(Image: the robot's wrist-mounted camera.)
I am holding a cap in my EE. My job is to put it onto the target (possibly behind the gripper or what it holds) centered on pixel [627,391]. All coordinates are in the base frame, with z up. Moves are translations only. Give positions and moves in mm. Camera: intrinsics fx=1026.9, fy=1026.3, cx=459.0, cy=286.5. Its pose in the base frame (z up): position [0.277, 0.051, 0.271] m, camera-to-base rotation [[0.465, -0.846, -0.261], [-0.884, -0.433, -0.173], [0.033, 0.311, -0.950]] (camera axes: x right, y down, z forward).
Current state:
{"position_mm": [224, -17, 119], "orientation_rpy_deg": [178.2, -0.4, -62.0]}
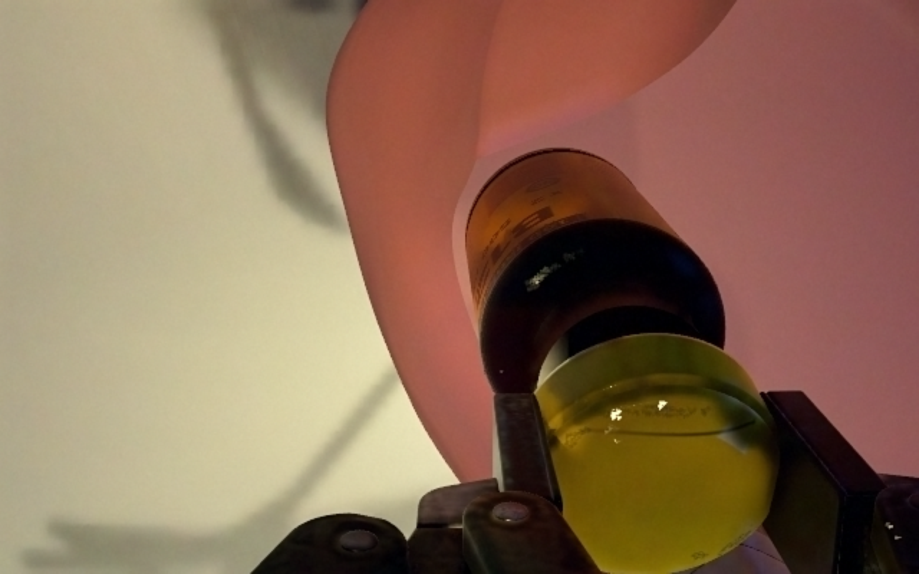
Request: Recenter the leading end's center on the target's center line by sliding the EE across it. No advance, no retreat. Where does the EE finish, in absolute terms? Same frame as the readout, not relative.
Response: [226, -15, 119]
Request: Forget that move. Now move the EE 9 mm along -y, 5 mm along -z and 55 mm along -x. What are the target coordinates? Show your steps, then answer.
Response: Now at [224, -17, 119]
Move by [-55, -9, -5]
x: 224 - 55 = 169
y: -17 - 9 = -26
z: 119 - 5 = 114
Answer: [169, -26, 114]
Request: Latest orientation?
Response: [178.2, -0.4, -62.0]
